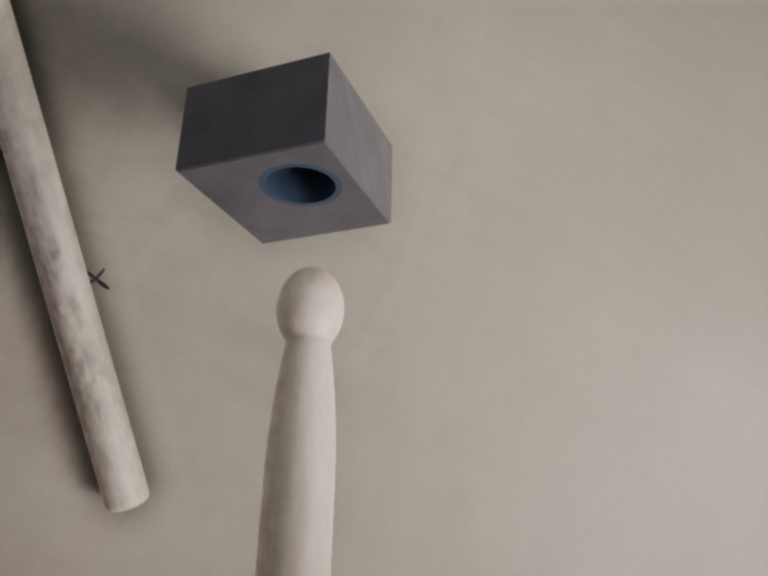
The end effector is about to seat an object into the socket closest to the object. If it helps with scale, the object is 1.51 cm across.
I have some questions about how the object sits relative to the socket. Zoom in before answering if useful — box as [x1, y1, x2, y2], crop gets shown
[100, 90, 500, 490]
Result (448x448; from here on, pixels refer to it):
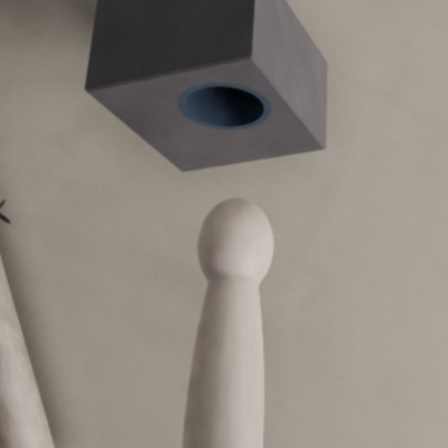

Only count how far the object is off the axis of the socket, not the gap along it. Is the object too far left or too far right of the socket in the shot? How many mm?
Right, 4 mm

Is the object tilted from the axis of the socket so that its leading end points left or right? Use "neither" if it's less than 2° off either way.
neither

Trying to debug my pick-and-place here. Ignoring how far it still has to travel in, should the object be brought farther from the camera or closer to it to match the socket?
Farther

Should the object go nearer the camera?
No

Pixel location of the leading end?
[238, 200]

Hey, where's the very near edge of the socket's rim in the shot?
[225, 86]

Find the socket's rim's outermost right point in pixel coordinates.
[263, 110]

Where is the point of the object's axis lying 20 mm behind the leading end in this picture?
[232, 295]

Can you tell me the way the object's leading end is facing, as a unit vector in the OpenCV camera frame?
[0.03, -0.93, 0.37]

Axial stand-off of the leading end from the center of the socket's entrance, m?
0.023 m

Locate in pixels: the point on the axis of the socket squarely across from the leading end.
[217, 205]

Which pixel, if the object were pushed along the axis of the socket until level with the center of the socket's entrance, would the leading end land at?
[244, 101]
